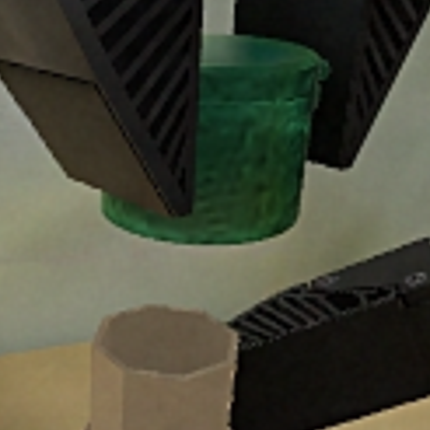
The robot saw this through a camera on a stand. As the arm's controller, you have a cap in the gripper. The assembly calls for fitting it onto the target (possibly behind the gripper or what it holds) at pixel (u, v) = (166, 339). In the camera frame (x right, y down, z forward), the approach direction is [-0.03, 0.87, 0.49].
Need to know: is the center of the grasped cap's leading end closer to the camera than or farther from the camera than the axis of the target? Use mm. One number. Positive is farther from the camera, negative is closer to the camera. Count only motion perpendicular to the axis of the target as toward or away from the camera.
+1

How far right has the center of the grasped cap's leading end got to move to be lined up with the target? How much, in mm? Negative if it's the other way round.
-4

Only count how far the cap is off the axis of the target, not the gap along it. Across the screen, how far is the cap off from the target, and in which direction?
4 mm to the right
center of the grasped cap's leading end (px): (198,209)
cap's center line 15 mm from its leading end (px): (204,120)
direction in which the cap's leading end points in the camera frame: [-0.02, 0.88, 0.47]
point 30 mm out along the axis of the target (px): (177,183)
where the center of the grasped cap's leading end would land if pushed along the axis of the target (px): (188,339)
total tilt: 1 degree
